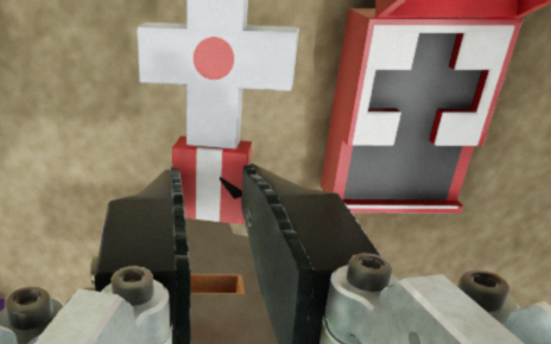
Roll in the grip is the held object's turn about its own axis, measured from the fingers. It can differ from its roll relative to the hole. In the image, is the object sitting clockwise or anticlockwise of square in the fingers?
clockwise
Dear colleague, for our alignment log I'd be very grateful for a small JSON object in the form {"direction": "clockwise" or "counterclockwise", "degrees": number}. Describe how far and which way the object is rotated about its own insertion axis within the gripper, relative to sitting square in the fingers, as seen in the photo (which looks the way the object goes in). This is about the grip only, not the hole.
{"direction": "clockwise", "degrees": 14.4}
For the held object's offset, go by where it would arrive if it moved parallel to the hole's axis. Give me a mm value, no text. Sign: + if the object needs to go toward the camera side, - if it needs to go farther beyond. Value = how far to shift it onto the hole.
-7.5
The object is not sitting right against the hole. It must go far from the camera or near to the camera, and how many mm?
Far from the camera, by 7.5 mm.
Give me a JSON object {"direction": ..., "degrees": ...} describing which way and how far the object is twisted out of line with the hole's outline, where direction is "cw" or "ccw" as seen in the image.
{"direction": "cw", "degrees": 13.5}
